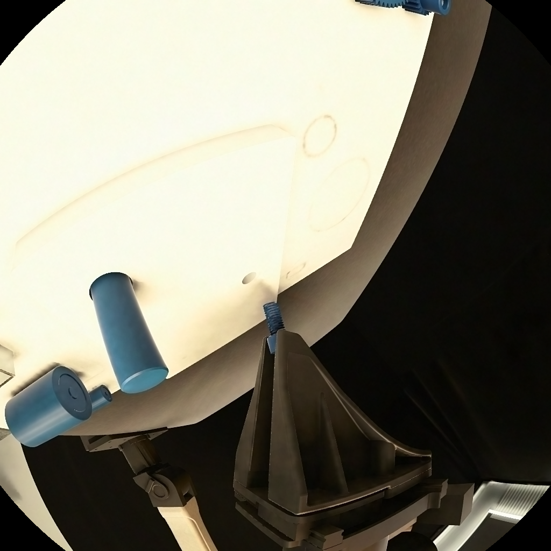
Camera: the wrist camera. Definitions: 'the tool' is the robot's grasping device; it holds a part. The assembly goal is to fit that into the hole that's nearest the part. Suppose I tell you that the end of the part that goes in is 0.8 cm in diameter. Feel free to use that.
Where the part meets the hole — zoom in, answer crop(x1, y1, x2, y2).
crop(230, 240, 330, 340)
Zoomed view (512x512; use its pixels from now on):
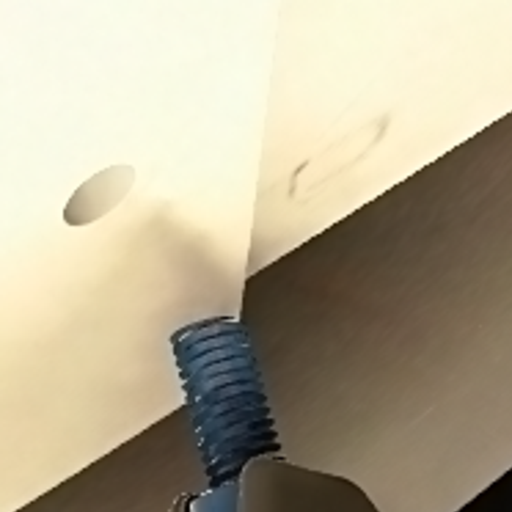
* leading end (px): (207, 330)
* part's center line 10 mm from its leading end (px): (232, 421)
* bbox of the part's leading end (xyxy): [168, 314, 246, 346]
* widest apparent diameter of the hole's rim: 87 px
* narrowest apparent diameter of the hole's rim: 40 px
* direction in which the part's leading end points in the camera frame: [-0.26, -0.87, 0.42]
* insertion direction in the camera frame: [-0.59, -0.69, 0.41]
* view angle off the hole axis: 62 degrees
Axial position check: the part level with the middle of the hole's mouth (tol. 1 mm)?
no
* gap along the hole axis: 1.8 cm
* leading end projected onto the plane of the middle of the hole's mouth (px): (110, 208)
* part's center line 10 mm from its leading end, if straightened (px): (265, 404)
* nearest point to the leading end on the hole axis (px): (199, 321)
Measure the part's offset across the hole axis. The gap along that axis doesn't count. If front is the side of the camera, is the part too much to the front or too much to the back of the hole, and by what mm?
Too much to the back, 4 mm.
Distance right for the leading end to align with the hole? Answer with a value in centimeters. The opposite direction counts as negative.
0.0
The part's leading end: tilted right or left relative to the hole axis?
right
